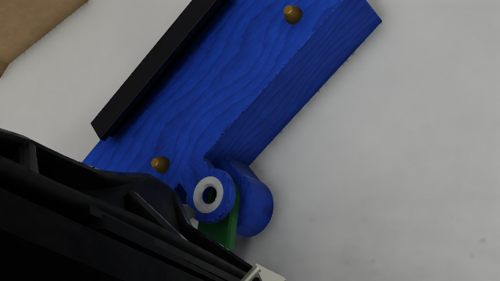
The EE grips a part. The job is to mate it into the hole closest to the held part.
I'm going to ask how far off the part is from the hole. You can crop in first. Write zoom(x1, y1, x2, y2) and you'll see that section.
zoom(140, 160, 260, 280)
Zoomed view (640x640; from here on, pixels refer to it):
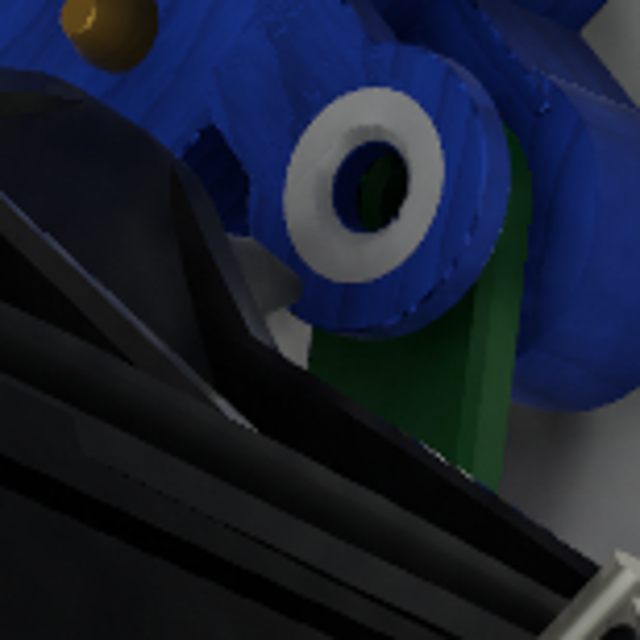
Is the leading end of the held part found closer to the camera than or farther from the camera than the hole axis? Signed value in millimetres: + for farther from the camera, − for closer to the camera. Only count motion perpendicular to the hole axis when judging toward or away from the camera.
1.5
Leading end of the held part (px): (291, 288)
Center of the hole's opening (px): (362, 184)
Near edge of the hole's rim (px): (402, 196)
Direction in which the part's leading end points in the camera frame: [0.51, 0.19, 0.84]
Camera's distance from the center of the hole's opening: 23.8 cm
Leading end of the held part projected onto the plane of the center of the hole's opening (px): (313, 294)
